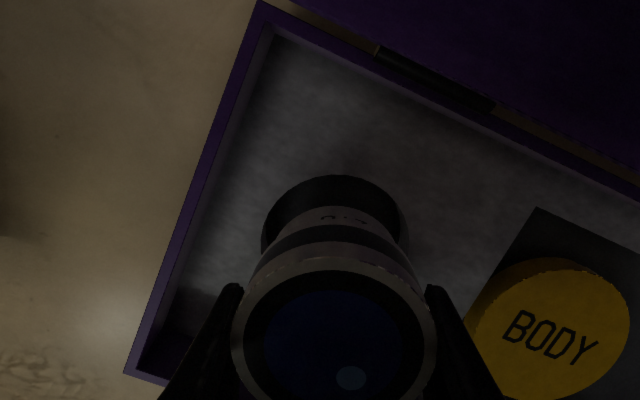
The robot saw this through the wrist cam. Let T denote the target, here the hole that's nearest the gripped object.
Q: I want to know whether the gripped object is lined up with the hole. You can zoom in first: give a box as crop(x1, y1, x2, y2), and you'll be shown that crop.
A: crop(210, 80, 530, 400)
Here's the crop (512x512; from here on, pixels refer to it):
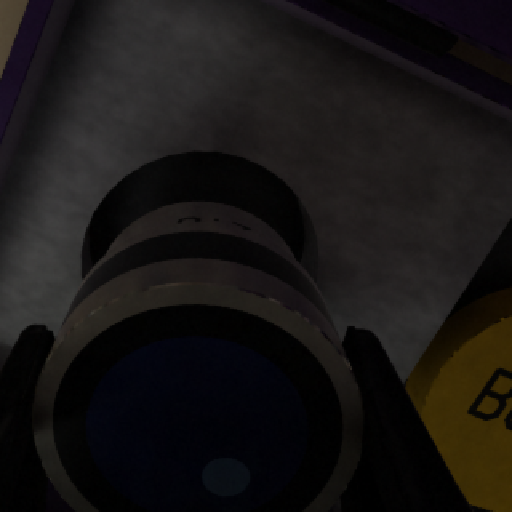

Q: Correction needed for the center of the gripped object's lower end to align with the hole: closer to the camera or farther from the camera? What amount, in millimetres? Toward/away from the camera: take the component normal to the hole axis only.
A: 6 mm closer
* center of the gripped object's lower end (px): [199, 298]
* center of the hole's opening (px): [200, 267]
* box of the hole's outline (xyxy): [81, 152, 318, 369]
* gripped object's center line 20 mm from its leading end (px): [198, 344]
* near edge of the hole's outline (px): [185, 151]
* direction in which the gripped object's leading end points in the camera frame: [0.05, -0.30, 0.95]
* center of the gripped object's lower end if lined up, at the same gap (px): [201, 276]
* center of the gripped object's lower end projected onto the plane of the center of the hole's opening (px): [197, 288]
